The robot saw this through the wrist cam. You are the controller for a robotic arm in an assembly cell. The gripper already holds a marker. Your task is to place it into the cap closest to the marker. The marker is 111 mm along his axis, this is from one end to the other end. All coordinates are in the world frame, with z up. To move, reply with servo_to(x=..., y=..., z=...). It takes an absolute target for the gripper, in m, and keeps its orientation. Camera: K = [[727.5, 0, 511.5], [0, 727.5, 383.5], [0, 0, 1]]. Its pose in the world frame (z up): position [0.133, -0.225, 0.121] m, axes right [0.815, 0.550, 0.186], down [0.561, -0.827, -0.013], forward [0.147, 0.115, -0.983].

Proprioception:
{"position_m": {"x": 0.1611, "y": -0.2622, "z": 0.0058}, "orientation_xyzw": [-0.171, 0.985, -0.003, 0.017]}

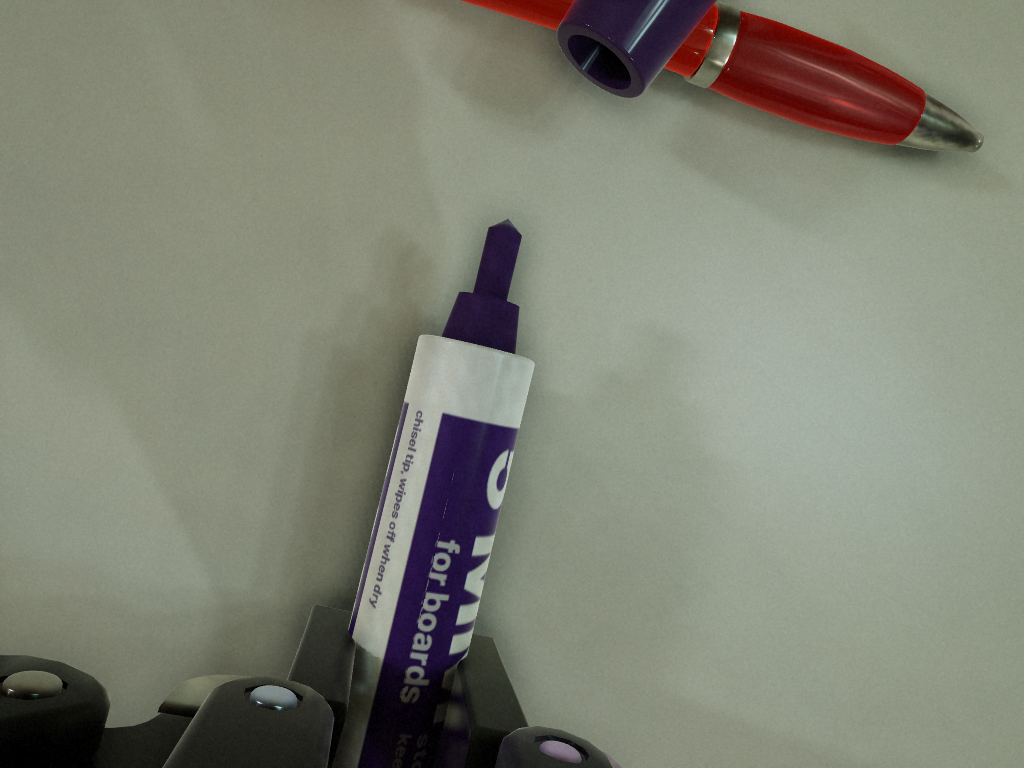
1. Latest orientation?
[-0.171, 0.985, -0.003, 0.017]
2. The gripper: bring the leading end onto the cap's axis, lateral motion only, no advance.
servo_to(x=0.1592, y=-0.2618, z=0.0027)
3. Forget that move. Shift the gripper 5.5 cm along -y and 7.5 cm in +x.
servo_to(x=0.2361, y=-0.3172, z=0.0058)
